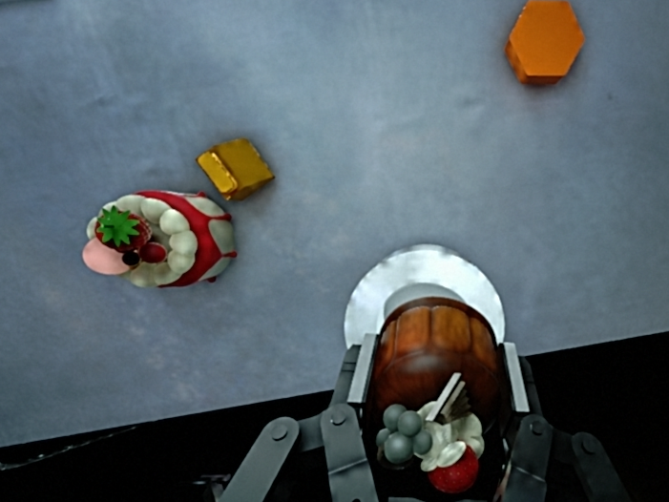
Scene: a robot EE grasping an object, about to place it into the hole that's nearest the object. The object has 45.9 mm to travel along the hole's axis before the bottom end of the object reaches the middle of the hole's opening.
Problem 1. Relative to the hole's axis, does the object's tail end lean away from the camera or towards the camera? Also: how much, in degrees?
Away, 12°
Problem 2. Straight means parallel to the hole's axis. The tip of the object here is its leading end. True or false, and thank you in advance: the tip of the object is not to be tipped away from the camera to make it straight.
False
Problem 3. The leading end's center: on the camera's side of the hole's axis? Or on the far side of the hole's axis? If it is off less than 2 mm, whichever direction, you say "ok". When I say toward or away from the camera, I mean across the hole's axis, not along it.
Camera's side
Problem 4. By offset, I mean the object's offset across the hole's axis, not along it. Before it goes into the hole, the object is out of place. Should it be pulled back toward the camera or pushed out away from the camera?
Pushed out
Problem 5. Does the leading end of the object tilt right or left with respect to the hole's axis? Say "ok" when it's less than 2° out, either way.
Right
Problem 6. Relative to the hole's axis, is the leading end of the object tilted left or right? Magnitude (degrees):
Right, 3°
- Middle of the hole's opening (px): [425, 330]
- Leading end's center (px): [437, 348]
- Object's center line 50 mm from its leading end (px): [434, 420]
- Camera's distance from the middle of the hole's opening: 22.7 cm
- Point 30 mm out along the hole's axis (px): [425, 347]
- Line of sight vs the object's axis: 34°
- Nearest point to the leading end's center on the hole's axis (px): [425, 358]
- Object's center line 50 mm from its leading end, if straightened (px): [440, 398]
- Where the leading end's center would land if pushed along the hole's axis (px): [435, 322]
